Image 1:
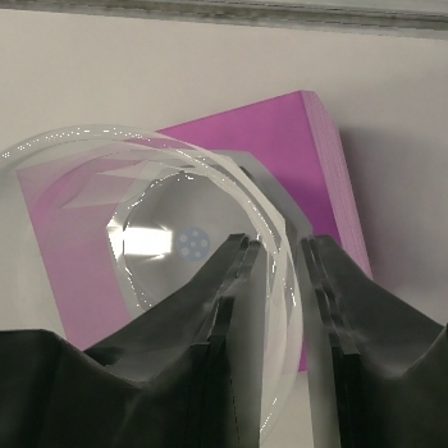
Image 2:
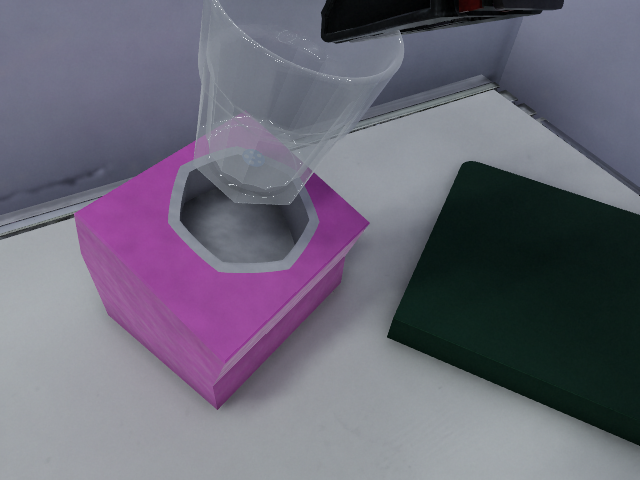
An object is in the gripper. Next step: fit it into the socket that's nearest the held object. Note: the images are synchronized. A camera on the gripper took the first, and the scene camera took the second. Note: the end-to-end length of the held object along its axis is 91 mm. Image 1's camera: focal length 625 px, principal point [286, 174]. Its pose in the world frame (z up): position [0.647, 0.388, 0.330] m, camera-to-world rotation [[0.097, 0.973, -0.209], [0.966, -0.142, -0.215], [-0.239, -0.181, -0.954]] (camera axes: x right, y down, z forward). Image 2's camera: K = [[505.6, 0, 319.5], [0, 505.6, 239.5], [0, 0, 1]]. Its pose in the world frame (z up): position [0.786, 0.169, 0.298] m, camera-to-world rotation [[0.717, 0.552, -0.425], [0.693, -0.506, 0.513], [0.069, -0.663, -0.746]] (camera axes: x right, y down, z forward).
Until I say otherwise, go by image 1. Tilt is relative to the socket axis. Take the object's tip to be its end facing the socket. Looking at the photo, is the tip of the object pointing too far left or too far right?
It's pointing too far left.

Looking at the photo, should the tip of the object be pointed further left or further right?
It should be pointed further right.

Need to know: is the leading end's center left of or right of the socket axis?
Right

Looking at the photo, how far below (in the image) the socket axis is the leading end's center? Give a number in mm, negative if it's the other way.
-10.6

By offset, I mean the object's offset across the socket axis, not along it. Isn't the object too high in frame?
Yes

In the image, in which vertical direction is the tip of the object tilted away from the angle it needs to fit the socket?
Down
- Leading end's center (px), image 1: [194, 243]
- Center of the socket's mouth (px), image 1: [207, 252]
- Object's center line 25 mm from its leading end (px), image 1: [177, 258]
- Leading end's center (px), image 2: [252, 159]
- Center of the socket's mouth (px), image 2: [245, 207]
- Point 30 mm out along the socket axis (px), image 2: [256, 176]
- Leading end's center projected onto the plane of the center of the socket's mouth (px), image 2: [242, 190]
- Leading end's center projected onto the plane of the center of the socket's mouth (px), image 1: [217, 226]

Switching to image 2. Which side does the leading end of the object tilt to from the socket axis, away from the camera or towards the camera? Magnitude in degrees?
Towards, 6°

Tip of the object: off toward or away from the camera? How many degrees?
Toward, 6°
